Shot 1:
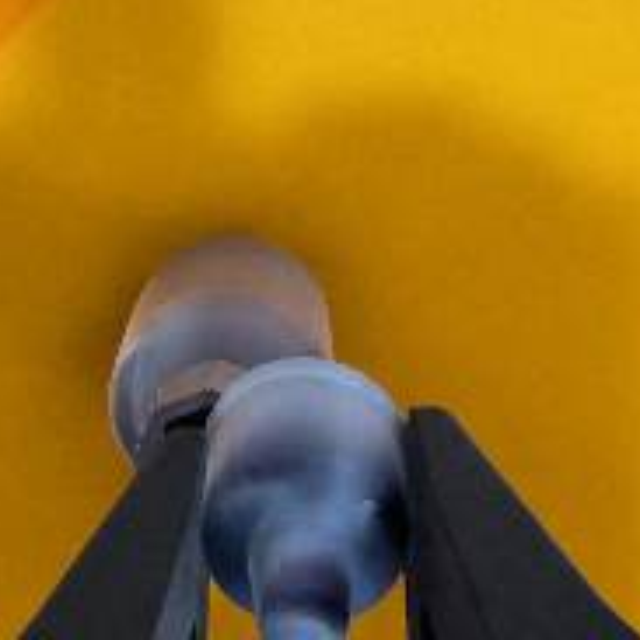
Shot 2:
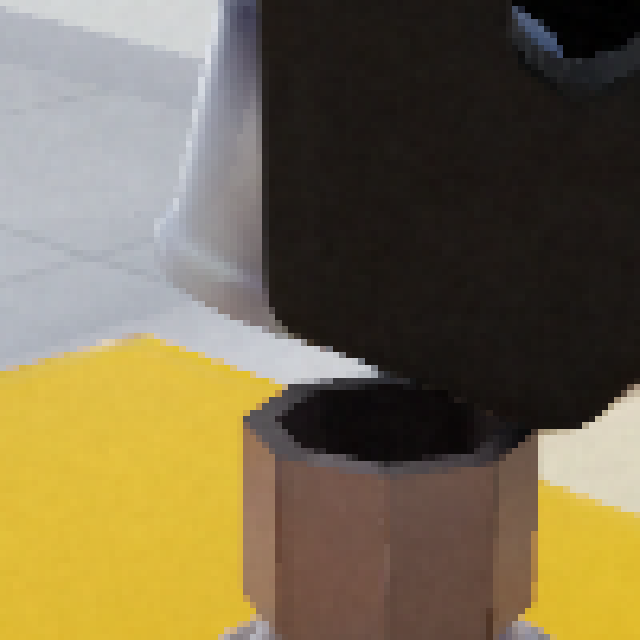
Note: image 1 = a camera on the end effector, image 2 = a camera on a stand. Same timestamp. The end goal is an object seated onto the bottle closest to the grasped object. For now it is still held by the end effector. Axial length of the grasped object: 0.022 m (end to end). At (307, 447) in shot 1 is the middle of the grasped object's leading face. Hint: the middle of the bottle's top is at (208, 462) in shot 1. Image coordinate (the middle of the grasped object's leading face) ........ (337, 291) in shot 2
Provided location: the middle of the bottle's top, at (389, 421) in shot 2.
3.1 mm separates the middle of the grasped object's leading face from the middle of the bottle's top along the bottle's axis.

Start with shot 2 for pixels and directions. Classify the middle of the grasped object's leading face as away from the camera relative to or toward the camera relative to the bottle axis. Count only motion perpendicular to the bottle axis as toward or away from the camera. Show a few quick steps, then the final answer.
Shot 2: leading end at (337, 291), bottle at (389, 421)
Shot 1: leading end at (307, 447), bottle at (208, 462)
Let g be the gap along the axis, d the offset away from shot 2's camera, and s the offset to the right in shot 2
s ≈ -2.3 mm
In shot 2 it looks 5.8 mm out along the axis: 0.94 g + 0.35 d = 5.8
In shot 1 it looks 7.6 mm across the axis (right is positive): 0.97 d + 0.24 s = 7.6
Solving: g = 3.0 mm, d = 8.4 mm
=> Away

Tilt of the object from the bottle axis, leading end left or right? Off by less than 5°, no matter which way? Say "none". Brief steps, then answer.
Leading end at (337, 291)
10 mm back along its center line: (385, 79)
If it were straight, that would be at (339, 73)
The difference has a component of 46.6 px right
At about 22.84 px/mm, that's 46.6 / 22.84 = 2.0 mm
Its rear end leans asin(2.0 / 10) = 12° that way, so its leading end points left
=> Left

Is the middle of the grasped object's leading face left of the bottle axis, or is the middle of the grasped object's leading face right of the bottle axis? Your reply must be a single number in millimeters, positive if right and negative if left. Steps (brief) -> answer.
Leading end at (337, 291), bottle at (389, 421)
Gap along the axis ≈ 3.1 mm
Pushed straight on, it lands at (337, 355)
Its miss has a component of 52.9 px left
Scale that way ≈ 22.57 px/mm
Offset = 52.9 / 22.57 = 2.3 mm
=> -2.3

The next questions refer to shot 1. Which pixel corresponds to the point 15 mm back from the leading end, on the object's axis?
(305, 566)

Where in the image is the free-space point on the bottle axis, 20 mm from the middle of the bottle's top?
(185, 573)

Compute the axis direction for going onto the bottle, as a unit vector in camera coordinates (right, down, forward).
[0.05, -0.16, 0.99]

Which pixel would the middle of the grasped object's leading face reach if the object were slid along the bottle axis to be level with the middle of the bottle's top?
(308, 433)

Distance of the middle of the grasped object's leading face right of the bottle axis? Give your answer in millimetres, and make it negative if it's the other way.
7.9

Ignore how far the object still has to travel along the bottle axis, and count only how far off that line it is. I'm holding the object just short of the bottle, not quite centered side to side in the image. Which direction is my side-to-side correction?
Leftward.
